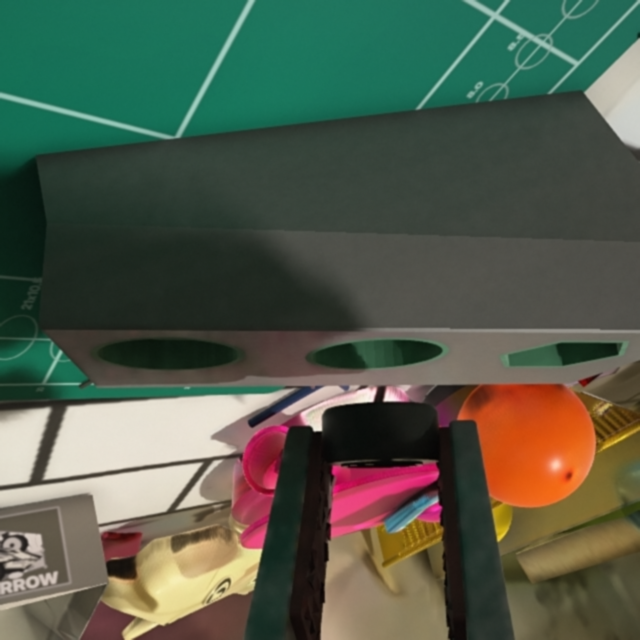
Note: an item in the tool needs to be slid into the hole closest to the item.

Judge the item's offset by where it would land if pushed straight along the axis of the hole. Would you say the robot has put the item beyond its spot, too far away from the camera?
No
